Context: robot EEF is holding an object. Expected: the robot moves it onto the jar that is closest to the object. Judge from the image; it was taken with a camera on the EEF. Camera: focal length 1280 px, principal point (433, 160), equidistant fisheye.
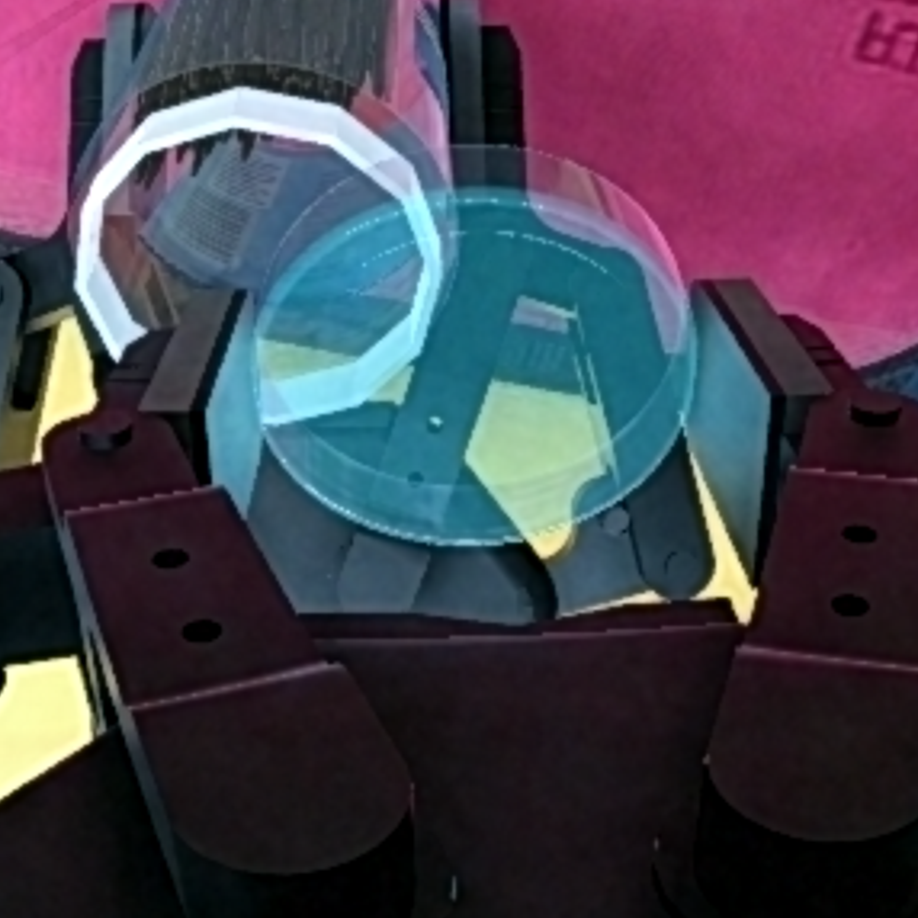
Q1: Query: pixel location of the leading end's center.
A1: (471, 331)
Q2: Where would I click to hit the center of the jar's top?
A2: (254, 283)
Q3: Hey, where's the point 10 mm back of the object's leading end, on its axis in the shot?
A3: (474, 380)
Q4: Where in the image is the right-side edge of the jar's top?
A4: (438, 295)
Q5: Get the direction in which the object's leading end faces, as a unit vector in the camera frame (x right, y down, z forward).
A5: [-0.02, -0.48, 0.88]
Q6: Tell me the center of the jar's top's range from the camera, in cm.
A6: 16.7 cm
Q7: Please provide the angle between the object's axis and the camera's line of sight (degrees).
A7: 36.4°
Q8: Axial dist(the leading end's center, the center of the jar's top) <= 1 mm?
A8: no
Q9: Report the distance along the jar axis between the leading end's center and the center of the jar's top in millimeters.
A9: 5.7 mm
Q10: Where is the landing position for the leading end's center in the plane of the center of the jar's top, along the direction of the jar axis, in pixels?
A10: (469, 306)
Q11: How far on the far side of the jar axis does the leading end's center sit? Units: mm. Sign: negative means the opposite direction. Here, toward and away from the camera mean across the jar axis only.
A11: 1.4
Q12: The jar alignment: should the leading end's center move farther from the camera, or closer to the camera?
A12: closer
